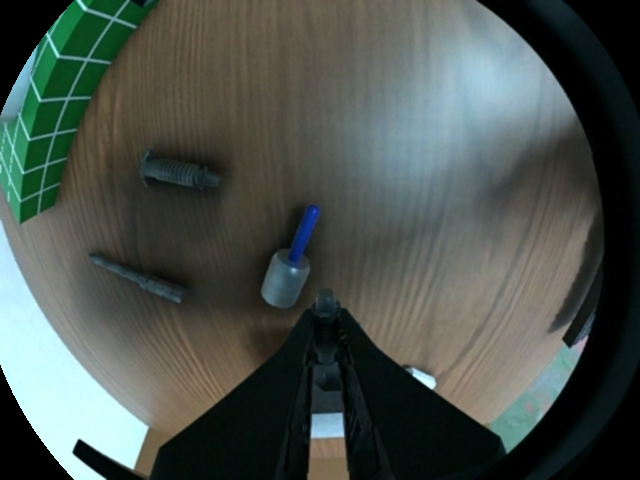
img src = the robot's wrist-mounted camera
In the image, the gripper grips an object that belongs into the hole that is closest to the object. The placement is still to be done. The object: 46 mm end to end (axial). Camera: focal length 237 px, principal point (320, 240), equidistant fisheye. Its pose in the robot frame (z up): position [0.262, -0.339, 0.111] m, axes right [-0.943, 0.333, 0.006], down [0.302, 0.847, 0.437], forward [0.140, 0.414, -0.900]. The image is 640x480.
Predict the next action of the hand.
Swing the object's rear end 4.1 deg to the left and 8.8 deg away from the viewer, pivoting on its leading end. Move the object 3.1 mm to the right and 3.0 mm toward the viewer. Then guide it straight in.
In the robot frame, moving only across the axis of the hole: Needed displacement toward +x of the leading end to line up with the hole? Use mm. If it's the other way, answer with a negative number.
-3.2
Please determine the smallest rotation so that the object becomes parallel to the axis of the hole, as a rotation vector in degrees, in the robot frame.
[8, -2, 5]
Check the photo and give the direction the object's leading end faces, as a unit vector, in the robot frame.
[0.31, 0.94, -0.15]
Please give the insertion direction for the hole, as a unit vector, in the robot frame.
[0.24, 0.97, 0.00]
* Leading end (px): (325, 356)
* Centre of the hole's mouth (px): (335, 381)
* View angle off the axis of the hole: 29.8 deg
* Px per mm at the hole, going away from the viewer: 1.5
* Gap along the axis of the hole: 20.9 mm
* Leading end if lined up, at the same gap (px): (333, 360)
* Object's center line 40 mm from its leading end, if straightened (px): (316, 293)
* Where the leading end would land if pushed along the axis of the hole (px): (329, 377)
